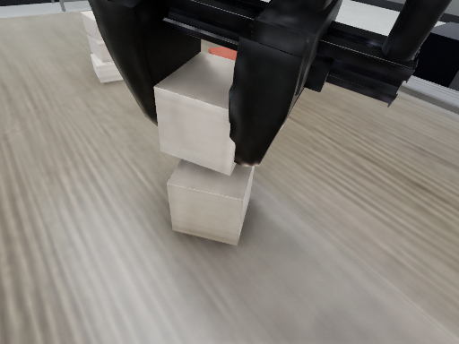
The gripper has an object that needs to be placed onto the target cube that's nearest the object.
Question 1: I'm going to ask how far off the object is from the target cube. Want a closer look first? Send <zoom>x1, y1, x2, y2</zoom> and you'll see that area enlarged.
<zoom>120, 60, 310, 250</zoom>
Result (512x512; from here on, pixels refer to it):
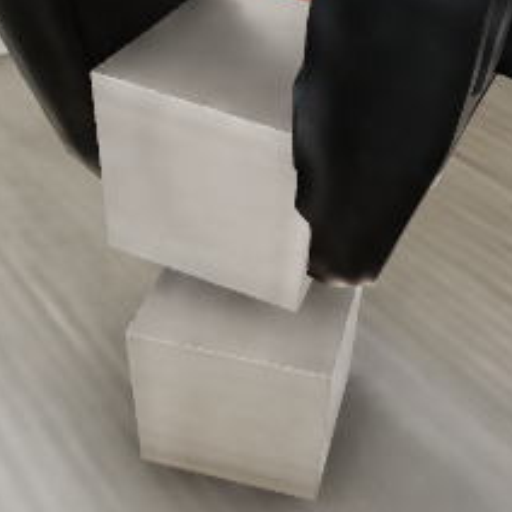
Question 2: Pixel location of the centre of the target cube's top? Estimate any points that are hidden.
[255, 286]
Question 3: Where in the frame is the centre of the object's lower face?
[240, 216]
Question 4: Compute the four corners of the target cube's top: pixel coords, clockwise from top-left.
[194, 213], [369, 247], [332, 378], [122, 332]
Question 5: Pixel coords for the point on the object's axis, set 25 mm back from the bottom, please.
[251, 71]
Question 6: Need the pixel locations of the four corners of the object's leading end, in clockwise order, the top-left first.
[194, 137], [357, 190], [296, 313], [108, 247]
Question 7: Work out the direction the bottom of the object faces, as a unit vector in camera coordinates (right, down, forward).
[-0.11, 0.65, 0.75]
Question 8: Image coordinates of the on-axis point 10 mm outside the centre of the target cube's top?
[256, 231]
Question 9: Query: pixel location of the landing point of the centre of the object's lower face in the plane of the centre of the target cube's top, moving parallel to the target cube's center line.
[240, 242]
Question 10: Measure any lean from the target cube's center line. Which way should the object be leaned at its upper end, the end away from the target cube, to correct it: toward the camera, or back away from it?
Back away from it
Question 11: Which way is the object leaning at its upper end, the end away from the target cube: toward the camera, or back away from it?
Toward the camera
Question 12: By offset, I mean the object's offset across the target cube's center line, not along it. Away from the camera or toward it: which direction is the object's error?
Away from the camera.
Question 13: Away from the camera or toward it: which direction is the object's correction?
Toward the camera.
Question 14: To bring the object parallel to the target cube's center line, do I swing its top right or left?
left
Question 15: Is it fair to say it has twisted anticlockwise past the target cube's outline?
No
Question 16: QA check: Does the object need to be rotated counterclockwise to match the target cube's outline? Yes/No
Yes
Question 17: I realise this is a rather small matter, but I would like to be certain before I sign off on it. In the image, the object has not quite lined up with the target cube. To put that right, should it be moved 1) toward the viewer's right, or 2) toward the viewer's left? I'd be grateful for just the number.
1
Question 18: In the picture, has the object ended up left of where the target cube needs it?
Yes
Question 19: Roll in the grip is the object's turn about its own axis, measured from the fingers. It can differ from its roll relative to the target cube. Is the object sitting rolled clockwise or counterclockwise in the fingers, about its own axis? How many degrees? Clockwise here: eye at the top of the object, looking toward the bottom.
counterclockwise, 6°
